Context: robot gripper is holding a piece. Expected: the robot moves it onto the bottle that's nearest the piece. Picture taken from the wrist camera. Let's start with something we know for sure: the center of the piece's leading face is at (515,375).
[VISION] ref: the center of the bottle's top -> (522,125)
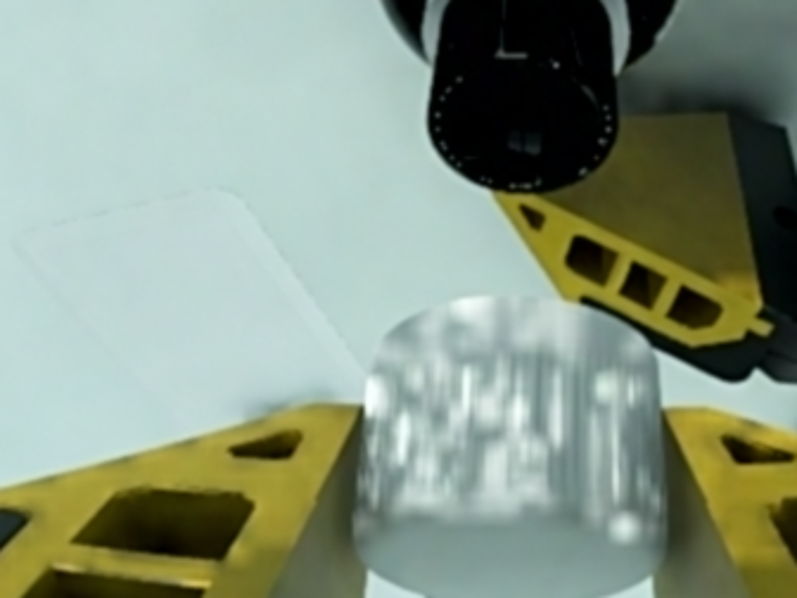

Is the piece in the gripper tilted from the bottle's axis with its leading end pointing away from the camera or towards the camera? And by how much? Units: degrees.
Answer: 6° towards
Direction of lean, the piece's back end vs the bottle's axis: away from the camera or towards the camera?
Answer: away
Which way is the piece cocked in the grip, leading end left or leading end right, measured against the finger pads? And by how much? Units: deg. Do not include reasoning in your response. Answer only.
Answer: 1° right
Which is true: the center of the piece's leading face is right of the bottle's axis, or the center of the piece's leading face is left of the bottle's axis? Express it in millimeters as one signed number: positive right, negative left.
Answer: +0.4
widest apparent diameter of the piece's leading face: 287 px
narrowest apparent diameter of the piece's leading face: 143 px
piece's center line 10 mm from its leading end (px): (512,469)
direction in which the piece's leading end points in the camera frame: [0.04, -0.71, 0.71]
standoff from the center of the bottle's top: 36.3 mm
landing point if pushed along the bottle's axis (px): (525,126)
